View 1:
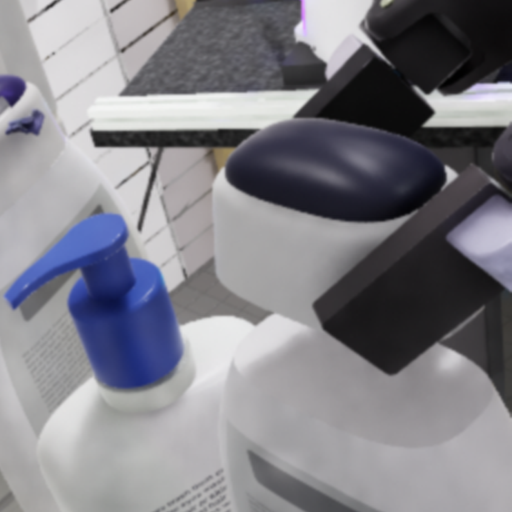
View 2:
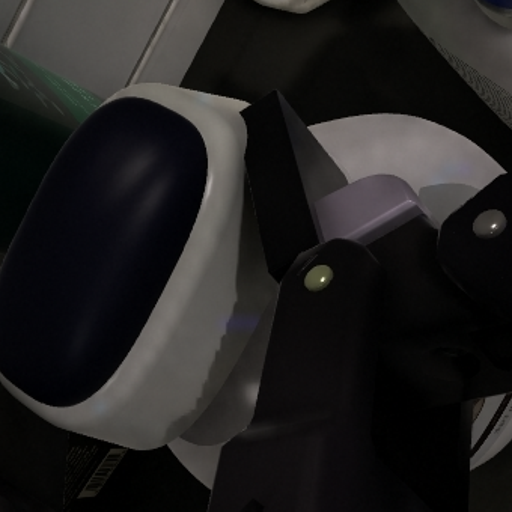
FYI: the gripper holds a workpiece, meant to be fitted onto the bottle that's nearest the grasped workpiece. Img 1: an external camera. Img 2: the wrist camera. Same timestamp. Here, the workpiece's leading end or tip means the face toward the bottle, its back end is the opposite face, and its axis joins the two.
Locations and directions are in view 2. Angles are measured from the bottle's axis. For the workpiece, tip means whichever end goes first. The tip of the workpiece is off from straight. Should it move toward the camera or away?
toward

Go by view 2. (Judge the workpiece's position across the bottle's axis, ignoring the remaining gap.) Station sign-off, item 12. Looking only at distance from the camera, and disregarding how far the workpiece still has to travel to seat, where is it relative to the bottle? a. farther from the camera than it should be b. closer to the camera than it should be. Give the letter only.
b

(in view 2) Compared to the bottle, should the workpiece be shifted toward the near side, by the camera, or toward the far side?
Toward the far side, 2.0 mm.
